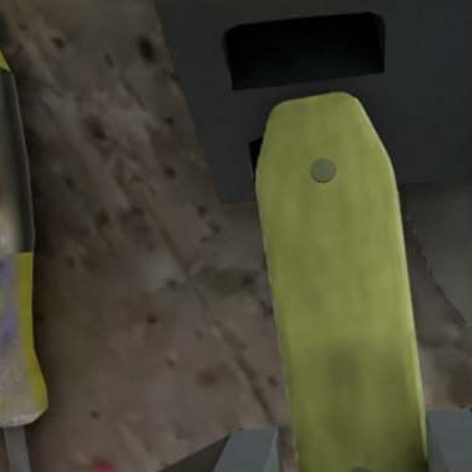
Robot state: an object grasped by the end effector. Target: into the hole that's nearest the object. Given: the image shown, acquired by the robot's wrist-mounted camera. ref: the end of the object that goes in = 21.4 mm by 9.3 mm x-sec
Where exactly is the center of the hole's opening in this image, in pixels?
(305,51)
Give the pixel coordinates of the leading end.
(315,107)
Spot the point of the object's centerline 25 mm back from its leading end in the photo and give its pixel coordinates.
(334,258)
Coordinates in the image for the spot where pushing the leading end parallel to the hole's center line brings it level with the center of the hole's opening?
(306,50)
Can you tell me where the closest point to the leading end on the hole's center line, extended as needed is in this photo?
(313,108)
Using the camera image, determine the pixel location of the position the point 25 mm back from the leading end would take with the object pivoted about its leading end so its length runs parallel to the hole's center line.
(336,248)
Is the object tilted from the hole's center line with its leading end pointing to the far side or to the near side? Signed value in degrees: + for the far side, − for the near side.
-7
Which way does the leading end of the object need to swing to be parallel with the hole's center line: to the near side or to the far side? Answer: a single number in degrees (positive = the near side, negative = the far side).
-7
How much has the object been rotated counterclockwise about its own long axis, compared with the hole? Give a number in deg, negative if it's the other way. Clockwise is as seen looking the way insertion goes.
8
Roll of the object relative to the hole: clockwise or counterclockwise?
Counterclockwise
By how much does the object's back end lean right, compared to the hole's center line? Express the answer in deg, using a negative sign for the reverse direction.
-1
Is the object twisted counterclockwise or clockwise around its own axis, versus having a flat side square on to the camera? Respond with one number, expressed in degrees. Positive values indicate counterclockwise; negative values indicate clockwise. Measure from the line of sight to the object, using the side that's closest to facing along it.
7
